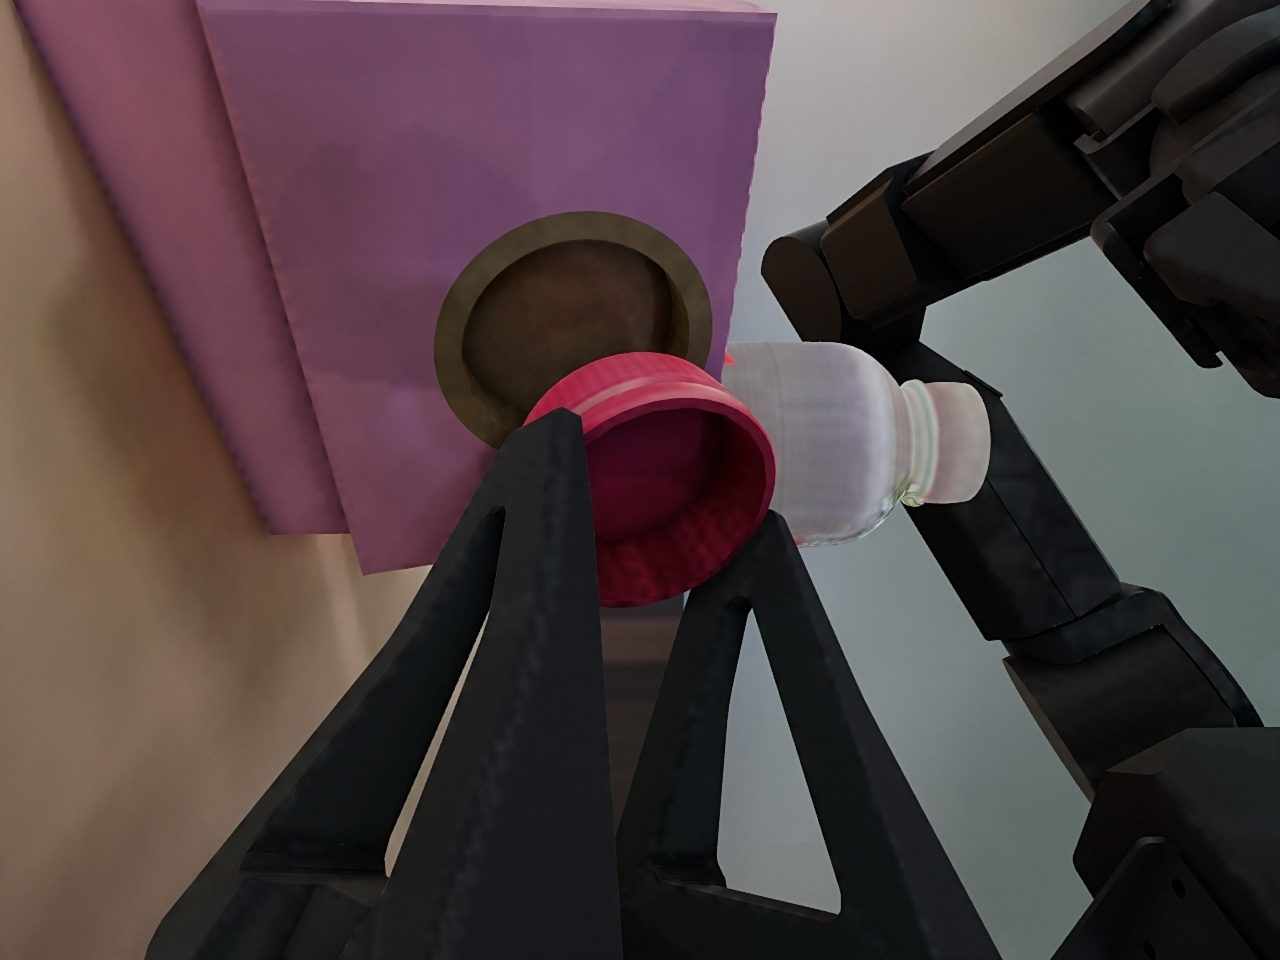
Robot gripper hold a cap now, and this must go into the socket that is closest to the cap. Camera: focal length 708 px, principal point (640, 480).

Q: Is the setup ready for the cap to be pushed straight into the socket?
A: No. Swing the cap's rear end 4 degrees left and 2 degrees away from the camera, pivoting on its leading end. Move the cap 10 mm towards the camera. Then guide it straight in.

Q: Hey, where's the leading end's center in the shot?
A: (622, 451)

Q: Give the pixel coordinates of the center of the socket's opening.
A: (579, 352)

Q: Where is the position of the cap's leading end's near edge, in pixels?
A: (583, 361)

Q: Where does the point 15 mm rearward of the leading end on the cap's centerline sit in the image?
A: (651, 502)

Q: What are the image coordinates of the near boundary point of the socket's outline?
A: (536, 249)

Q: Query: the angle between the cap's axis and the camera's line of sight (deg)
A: 39 degrees

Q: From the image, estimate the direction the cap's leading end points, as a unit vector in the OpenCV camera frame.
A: [-0.33, -0.58, 0.75]

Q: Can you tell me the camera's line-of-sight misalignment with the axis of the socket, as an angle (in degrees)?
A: 32 degrees

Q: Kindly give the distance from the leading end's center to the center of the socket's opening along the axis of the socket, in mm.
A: 18 mm

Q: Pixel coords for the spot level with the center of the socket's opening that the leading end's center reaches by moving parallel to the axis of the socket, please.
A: (598, 395)

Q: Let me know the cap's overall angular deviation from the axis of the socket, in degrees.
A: 5 degrees
